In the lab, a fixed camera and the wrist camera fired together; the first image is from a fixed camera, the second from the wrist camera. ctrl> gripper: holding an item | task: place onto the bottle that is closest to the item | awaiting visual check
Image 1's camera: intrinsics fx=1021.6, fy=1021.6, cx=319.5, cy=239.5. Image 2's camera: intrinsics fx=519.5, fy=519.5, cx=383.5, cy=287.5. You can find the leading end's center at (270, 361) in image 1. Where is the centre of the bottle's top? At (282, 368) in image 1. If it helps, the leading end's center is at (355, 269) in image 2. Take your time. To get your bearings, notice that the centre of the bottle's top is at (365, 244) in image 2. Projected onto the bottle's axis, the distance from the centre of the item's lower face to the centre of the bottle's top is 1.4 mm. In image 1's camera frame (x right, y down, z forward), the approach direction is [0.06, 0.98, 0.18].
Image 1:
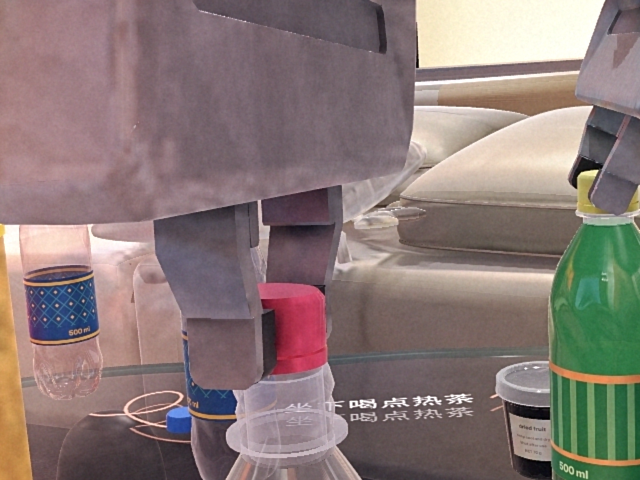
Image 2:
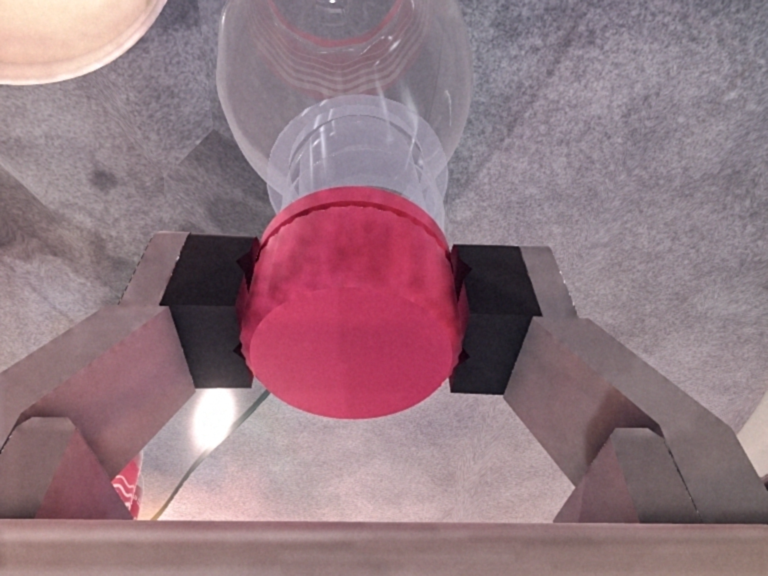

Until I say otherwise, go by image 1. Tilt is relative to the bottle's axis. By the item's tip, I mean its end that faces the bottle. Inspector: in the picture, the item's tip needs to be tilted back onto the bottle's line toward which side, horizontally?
Right

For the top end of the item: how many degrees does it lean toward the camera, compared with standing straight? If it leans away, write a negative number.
-3.8°

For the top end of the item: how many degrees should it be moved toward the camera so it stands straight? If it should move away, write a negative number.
+3.8°

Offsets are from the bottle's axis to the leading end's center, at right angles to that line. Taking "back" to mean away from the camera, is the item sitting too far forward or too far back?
too far back

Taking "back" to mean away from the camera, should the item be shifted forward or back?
forward

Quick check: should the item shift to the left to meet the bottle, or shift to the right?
It should shift to the right.

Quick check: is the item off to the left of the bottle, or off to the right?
It's off to the left.
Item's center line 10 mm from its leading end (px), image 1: (269, 324)
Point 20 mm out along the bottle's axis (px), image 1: (277, 296)
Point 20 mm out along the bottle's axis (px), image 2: (375, 339)
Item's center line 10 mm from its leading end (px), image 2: (353, 313)
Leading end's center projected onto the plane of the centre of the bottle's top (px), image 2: (354, 264)
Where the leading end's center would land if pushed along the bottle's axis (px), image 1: (270, 366)

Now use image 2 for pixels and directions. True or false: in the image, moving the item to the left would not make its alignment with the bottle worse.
False

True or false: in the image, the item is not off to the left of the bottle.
False

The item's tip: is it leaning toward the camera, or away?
away
